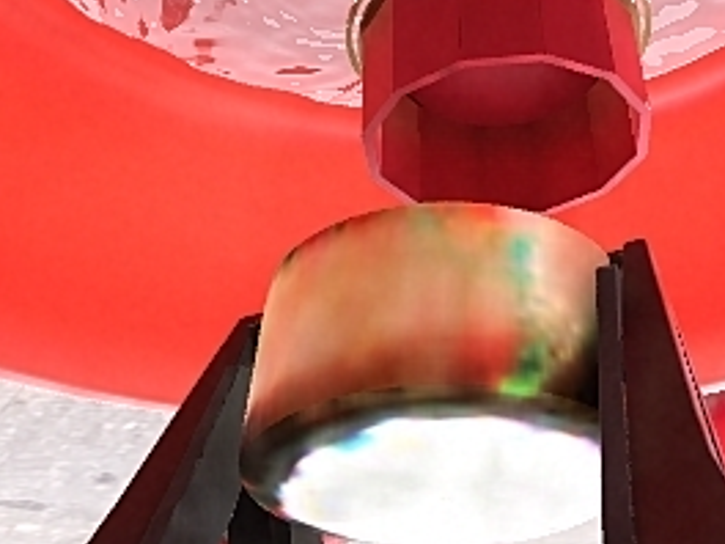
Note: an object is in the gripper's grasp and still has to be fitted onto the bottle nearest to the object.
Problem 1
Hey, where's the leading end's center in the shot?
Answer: (446, 299)

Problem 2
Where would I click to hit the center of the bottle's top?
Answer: (507, 146)

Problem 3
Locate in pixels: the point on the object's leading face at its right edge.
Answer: (622, 291)

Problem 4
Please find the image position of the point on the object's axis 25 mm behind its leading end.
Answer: (446, 503)

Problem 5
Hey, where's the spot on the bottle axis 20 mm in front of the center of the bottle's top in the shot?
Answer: (518, 281)

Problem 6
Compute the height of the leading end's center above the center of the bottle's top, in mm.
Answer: 18.5 mm

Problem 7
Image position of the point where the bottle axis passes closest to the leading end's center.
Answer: (517, 270)

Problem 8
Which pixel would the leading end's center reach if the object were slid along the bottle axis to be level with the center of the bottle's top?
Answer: (442, 176)

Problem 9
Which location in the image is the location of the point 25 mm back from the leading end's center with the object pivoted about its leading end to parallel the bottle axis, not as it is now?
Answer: (453, 507)

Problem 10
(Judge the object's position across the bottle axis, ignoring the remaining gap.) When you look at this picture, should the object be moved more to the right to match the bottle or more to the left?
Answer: right

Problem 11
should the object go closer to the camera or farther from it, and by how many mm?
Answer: closer to the camera, 6.4 mm

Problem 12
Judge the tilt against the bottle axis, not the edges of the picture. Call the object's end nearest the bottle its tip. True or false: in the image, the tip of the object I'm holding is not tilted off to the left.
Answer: True

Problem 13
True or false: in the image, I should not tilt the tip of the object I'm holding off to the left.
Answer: False

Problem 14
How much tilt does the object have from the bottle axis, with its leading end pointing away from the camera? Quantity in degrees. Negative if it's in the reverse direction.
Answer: 3

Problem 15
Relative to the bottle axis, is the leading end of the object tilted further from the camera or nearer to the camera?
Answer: Further
